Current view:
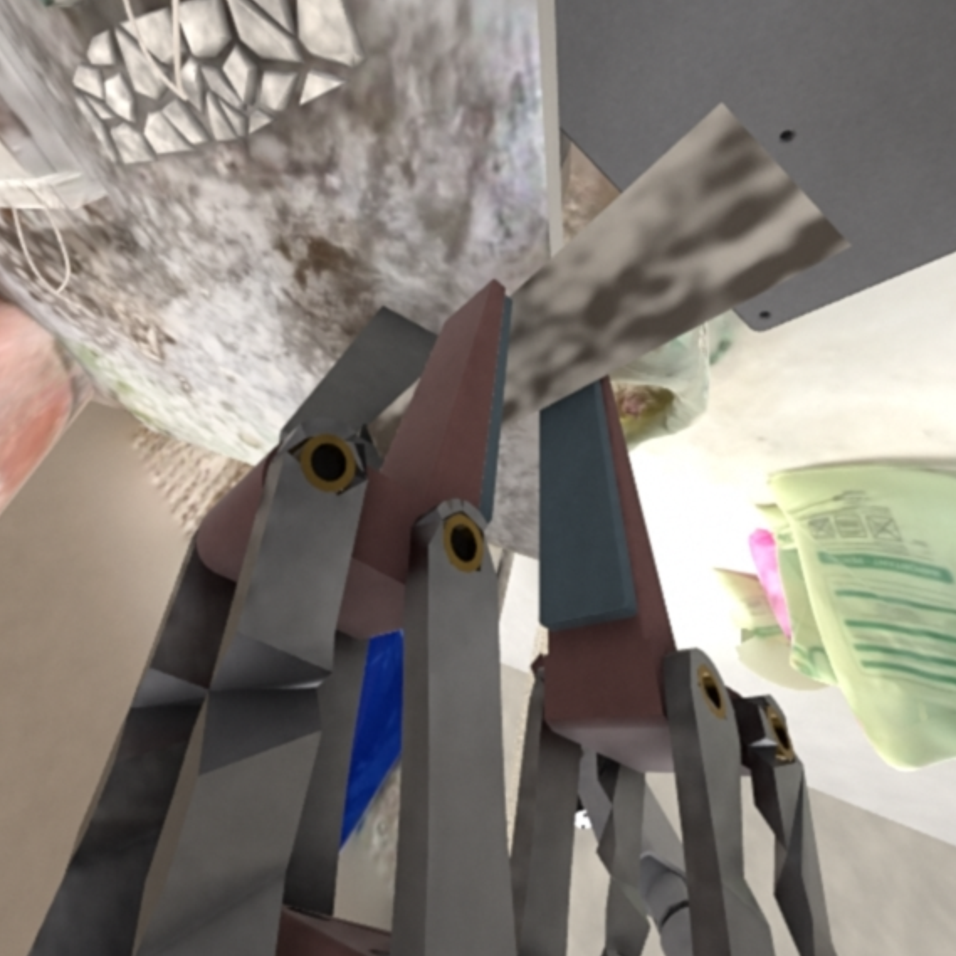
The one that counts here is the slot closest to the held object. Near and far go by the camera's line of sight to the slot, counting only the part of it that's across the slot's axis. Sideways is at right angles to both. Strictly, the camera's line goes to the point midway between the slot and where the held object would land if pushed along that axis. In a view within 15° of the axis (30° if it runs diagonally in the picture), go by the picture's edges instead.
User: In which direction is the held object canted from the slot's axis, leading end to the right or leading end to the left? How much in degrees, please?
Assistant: 18.0° left

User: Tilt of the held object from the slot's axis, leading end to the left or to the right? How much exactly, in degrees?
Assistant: 18.0° left

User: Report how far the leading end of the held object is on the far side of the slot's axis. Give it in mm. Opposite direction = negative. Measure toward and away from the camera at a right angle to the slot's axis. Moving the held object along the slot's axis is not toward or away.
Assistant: -6.8

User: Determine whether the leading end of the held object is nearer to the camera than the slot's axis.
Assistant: yes

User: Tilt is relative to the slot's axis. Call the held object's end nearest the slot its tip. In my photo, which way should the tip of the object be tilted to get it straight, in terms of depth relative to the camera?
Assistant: Away from the camera

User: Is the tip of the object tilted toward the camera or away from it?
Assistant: toward

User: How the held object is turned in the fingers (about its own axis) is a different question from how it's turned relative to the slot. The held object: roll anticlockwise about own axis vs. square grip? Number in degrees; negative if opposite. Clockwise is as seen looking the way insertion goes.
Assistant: -21.9

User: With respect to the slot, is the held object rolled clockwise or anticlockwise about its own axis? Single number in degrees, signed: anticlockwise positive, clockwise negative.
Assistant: -13.9

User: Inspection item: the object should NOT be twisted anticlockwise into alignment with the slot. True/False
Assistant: False
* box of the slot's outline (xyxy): [356, 423, 432, 474]
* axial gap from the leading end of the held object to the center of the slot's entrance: 2.4 mm
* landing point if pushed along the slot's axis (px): x=379, y=459
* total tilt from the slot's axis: 20.7°
